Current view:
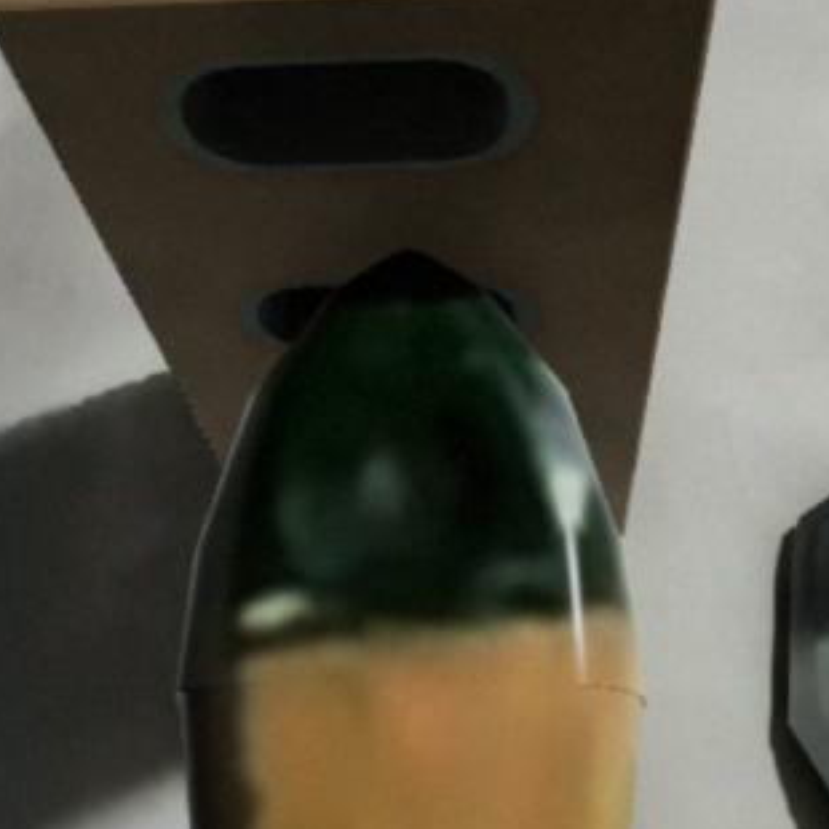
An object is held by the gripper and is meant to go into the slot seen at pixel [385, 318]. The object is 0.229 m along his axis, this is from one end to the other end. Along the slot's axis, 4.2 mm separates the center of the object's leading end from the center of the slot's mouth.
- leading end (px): (408, 259)
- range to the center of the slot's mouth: 13.7 cm
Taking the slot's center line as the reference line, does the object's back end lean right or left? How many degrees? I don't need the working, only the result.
right, 1°
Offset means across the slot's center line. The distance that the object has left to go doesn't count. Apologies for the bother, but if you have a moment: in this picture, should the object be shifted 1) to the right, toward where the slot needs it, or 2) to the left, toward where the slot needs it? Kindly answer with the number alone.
2
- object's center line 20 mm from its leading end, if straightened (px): (402, 446)
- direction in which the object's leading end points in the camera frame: [0.02, -0.79, 0.62]
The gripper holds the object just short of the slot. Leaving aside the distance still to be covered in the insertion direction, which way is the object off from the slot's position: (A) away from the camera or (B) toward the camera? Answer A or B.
B
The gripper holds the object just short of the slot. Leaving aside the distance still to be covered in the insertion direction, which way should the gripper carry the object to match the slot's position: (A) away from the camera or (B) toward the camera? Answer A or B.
A
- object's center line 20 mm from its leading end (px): (408, 448)
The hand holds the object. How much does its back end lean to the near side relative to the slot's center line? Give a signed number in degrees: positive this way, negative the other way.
-1
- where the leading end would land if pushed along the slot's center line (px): (409, 225)
